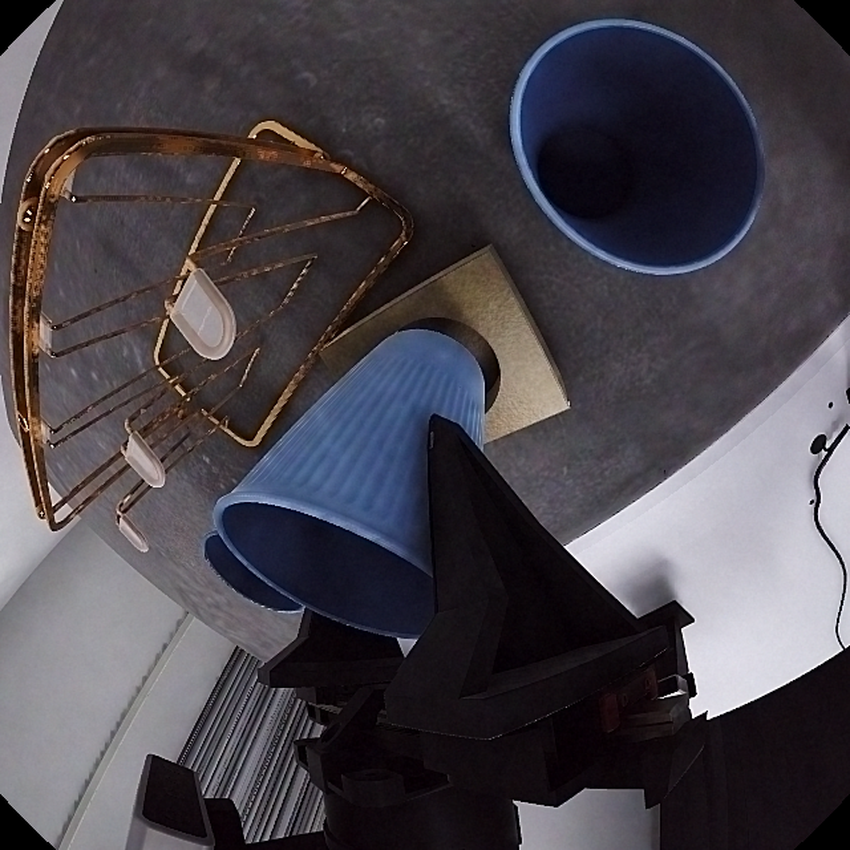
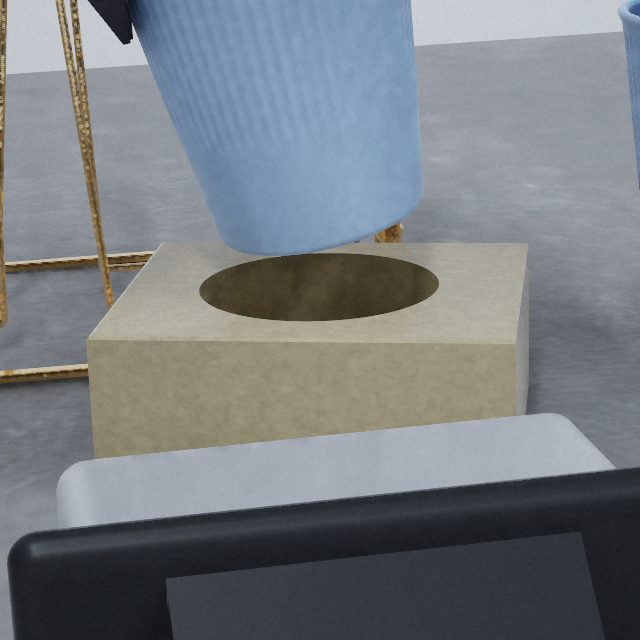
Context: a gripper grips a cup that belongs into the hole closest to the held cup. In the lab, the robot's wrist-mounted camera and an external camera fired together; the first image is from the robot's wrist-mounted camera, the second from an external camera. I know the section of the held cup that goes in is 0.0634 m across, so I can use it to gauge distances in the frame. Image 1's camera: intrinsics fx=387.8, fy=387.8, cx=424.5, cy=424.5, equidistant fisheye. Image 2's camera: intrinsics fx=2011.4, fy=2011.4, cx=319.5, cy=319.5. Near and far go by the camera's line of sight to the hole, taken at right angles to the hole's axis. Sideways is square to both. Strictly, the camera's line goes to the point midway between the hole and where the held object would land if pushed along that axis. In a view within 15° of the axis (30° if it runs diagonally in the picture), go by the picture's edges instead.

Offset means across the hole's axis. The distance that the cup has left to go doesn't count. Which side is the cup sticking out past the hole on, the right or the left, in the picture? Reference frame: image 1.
left

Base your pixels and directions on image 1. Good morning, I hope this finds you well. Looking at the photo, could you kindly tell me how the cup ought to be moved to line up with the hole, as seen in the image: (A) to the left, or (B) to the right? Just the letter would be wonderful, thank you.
B

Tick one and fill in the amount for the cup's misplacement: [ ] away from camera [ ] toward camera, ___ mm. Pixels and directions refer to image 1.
Toward camera, 4.3 mm

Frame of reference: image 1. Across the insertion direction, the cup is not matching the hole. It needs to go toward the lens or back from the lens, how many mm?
Back from the lens, 4.3 mm.

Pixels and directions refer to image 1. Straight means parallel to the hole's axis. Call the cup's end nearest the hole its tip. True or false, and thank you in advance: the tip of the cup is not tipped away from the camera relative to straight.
True

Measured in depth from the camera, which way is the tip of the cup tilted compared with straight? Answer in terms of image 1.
Toward the camera

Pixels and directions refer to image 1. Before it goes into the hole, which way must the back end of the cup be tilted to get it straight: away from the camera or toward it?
The back end must be tilted 12° toward the camera.
